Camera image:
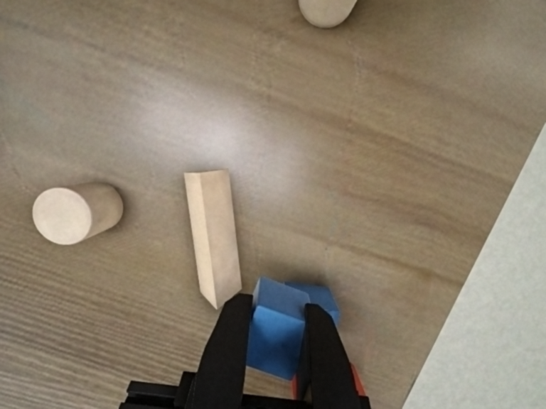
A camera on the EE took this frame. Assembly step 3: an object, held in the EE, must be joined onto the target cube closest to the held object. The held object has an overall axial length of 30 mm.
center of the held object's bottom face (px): (274, 307)
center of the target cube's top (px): (308, 333)
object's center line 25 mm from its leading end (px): (275, 337)
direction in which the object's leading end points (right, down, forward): [0.00, -0.17, 0.99]
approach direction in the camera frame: [-0.01, -0.17, 0.98]
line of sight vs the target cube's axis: 35°
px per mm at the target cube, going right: 1.9
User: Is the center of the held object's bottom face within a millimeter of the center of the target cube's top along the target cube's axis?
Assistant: yes
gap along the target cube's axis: 0.8 mm
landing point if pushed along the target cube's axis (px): (274, 306)
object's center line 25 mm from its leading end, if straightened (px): (275, 337)
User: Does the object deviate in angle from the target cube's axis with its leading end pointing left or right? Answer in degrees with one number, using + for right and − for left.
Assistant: 0
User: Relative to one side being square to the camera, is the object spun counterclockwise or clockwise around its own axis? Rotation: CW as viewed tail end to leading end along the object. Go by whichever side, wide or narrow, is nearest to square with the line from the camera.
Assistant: clockwise
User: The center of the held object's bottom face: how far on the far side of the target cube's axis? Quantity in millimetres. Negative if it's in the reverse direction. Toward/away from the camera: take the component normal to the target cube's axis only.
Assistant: -18.0
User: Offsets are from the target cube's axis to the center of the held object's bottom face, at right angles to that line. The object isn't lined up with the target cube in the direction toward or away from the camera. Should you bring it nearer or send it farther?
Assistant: Farther
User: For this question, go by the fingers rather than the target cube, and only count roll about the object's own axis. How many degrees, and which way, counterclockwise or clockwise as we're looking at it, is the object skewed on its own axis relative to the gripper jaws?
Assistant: 14 degrees clockwise
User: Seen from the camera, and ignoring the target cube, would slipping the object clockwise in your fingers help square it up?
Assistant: No
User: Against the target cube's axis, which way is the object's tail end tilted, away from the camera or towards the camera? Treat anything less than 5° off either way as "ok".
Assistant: ok
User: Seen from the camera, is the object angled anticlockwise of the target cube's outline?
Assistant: No
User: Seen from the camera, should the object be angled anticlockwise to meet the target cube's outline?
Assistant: Yes
